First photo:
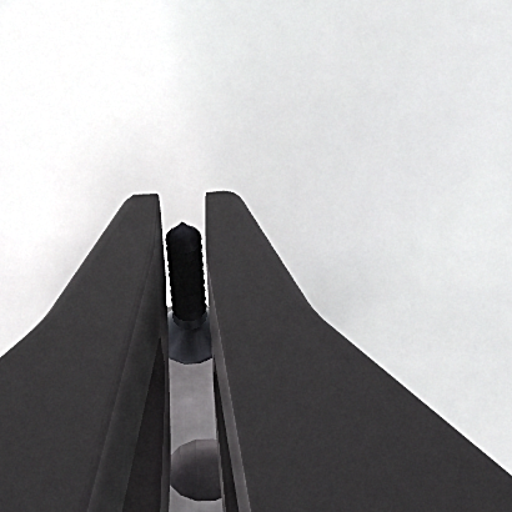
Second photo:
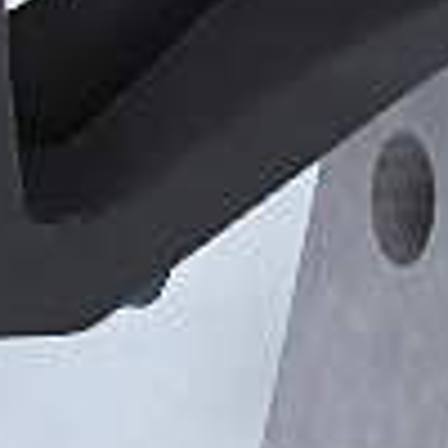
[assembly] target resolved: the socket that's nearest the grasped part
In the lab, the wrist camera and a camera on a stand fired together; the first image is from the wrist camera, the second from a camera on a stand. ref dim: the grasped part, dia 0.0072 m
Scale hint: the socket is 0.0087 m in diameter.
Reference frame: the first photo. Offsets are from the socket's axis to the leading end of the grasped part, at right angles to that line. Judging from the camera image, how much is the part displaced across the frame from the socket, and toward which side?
1 mm toward the left
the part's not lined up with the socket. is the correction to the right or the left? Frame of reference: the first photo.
to the right
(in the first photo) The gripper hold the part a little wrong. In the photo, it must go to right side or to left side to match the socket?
Right side
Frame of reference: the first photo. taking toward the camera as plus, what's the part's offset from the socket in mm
-4 mm
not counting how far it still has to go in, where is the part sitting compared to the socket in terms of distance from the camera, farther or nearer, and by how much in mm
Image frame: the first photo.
farther, 4 mm
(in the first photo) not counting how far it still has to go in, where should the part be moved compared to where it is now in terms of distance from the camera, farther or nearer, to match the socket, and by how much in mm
nearer, 4 mm
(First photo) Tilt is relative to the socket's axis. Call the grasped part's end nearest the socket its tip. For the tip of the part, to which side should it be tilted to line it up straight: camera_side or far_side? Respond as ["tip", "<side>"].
["tip", "camera_side"]
